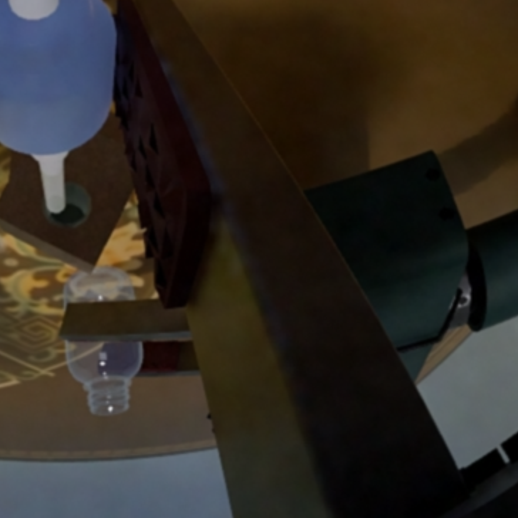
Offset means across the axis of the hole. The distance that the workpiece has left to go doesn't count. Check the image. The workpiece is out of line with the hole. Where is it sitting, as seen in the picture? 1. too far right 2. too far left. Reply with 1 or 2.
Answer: 2
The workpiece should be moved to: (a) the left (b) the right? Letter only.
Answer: b
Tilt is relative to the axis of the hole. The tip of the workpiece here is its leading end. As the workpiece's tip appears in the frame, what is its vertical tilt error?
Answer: Tip tilted down
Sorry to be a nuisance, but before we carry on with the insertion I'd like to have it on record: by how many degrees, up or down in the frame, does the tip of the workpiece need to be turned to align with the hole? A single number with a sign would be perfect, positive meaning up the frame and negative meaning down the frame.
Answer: +5°
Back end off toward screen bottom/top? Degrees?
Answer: Toward screen top, 5°
